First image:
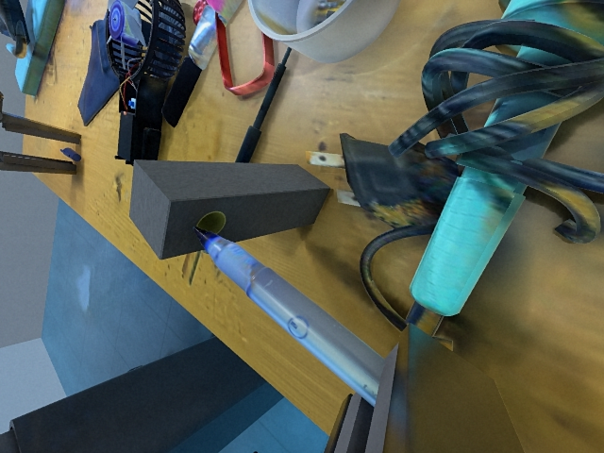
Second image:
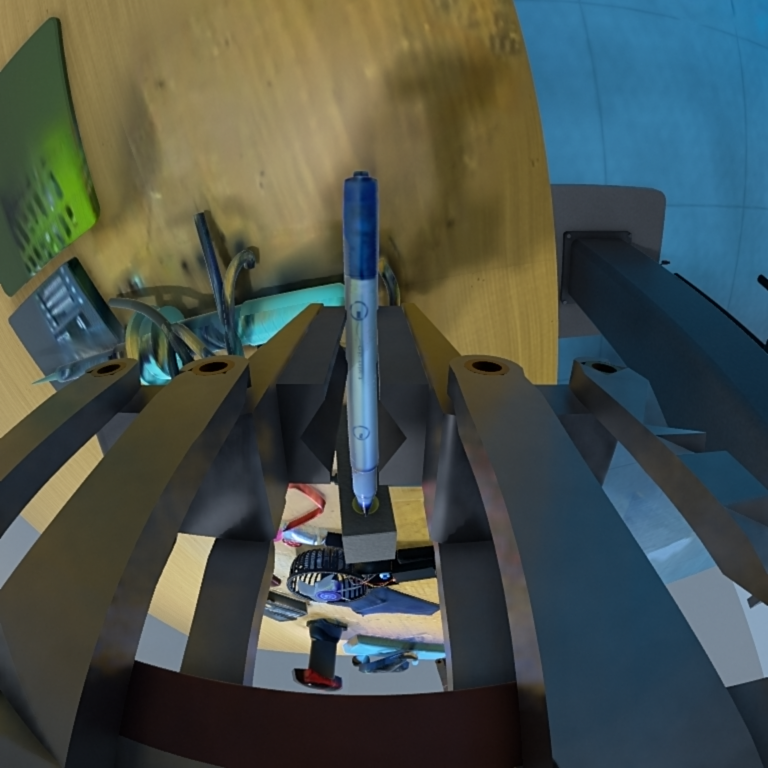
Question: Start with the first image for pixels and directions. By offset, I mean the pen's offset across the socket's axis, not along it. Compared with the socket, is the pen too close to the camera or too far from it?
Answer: Too close

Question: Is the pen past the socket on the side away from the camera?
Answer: No

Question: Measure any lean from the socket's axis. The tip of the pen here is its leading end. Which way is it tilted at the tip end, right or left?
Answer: left

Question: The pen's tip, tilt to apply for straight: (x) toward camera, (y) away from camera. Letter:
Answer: y

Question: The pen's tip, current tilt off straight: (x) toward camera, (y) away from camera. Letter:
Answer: x

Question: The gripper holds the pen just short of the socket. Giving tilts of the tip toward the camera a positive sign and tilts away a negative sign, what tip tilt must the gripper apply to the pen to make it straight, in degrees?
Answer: -8°

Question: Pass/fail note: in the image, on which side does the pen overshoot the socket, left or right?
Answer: Left

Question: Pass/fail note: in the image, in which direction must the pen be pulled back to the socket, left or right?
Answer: Right

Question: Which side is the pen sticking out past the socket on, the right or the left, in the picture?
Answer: left
